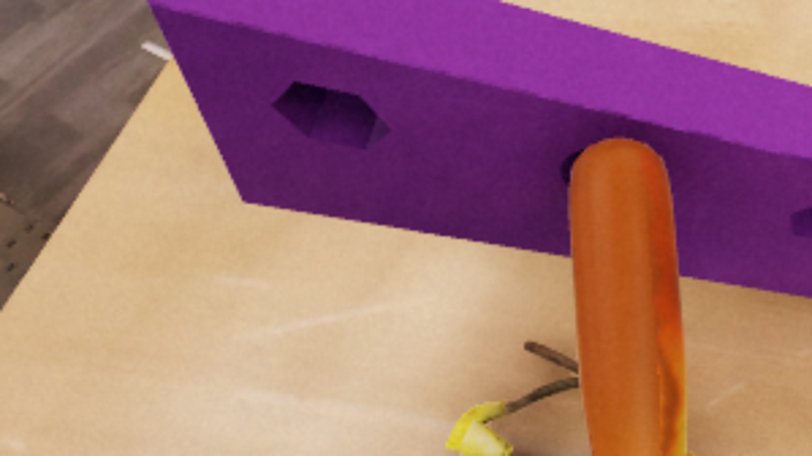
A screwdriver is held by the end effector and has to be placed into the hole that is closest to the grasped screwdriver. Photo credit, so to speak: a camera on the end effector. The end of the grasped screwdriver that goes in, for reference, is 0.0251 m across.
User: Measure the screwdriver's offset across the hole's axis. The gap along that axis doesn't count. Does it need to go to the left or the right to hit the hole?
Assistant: left

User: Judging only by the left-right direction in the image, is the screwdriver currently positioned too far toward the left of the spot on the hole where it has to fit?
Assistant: No

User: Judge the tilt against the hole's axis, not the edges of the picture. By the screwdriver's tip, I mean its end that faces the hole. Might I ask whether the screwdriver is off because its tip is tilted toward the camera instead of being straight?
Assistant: Yes

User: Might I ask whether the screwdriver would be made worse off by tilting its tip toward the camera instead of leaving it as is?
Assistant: Yes

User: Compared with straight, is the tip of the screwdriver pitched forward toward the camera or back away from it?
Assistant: The tip is pitched forward toward the camera.

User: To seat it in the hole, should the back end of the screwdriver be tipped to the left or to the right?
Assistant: left

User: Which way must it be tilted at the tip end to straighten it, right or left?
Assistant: right

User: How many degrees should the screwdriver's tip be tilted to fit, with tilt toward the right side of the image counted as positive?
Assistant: 8°

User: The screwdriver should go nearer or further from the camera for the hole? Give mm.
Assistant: Further, 18.6 mm.

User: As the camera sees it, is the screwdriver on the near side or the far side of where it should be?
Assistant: the near side
